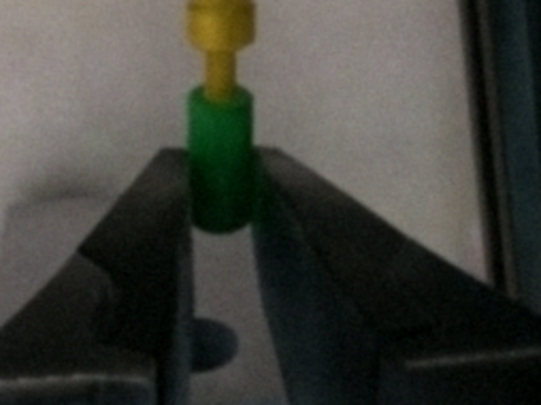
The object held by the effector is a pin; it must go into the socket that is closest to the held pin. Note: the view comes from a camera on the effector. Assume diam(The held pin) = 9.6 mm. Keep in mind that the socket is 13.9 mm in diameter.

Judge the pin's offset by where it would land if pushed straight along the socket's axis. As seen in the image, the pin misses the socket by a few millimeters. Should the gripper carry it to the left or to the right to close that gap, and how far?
To the left, 4.2 mm

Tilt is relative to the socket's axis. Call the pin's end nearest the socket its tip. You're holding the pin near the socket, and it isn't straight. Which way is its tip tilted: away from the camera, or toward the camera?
away

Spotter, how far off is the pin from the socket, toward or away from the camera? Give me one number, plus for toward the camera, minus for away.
-3.3 mm

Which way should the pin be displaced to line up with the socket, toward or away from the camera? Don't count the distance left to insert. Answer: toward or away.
toward
